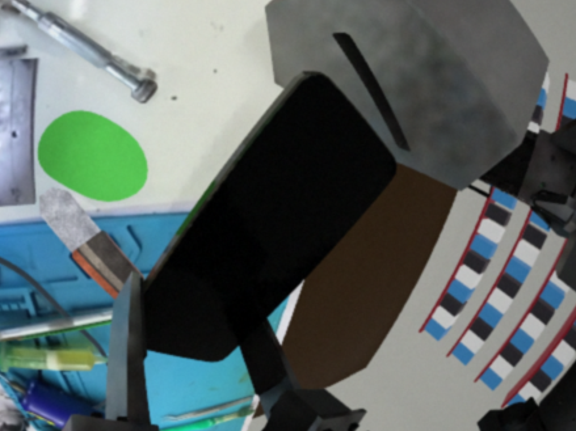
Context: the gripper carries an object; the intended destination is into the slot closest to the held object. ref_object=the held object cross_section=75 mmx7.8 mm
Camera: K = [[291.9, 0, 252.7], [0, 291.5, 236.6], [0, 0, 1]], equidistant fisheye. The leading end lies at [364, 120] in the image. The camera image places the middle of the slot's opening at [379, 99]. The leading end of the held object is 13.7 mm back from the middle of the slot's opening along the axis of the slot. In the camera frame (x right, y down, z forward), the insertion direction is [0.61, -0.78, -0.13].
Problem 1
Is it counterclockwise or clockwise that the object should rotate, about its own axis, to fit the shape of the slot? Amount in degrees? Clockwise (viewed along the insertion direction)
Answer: clockwise, 5°

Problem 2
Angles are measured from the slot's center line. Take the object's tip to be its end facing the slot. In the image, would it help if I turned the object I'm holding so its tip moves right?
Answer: No

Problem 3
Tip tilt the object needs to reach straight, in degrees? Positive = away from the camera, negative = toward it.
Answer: +10°

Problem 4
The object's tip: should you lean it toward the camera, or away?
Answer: away

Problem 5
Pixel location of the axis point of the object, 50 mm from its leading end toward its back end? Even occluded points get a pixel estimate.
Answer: [294, 204]

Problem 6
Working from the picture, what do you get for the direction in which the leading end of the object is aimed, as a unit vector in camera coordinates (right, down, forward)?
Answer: [0.61, -0.74, -0.29]

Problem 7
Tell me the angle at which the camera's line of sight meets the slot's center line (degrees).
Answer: 61°

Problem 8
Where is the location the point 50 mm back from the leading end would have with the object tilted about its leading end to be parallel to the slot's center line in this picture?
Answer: [297, 207]

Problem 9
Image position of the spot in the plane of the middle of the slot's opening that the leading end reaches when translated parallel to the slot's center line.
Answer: [379, 99]
